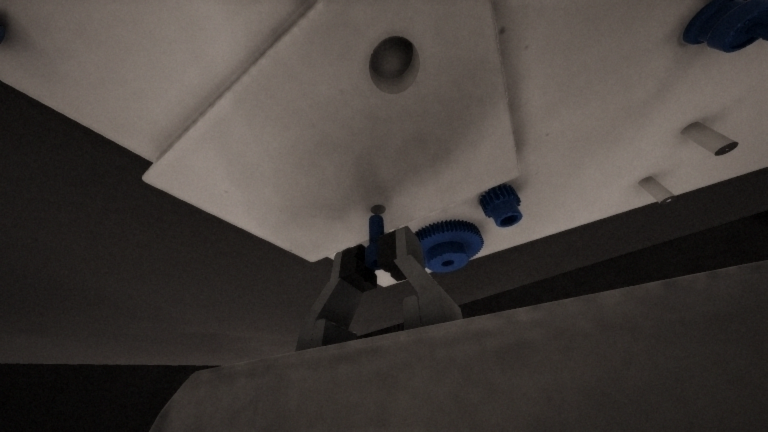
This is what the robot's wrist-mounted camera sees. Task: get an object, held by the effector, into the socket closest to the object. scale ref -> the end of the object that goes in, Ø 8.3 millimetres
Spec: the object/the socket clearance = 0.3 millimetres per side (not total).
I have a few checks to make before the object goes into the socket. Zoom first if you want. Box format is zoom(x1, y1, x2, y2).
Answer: zoom(340, 180, 440, 280)
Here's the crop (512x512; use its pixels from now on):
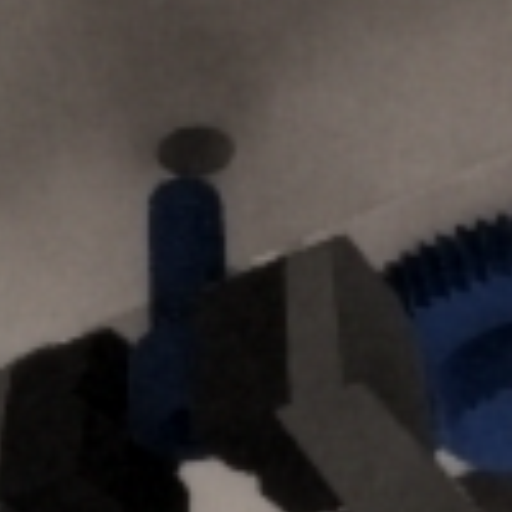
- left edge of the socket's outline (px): (156,156)
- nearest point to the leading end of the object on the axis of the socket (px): (200,200)
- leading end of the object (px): (185,201)
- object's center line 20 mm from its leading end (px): (194,351)
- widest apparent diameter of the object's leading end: 74 px
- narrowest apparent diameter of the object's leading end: 49 px
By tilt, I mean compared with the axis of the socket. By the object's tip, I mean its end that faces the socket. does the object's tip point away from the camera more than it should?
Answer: yes
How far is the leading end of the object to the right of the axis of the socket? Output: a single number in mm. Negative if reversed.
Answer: -1.6
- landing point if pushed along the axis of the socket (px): (181,154)
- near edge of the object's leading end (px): (183,175)
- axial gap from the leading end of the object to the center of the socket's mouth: 6.8 mm
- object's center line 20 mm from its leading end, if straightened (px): (197,359)
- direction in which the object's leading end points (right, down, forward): [-0.07, -0.73, 0.68]
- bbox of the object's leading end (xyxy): [148, 176, 222, 225]
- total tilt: 4°
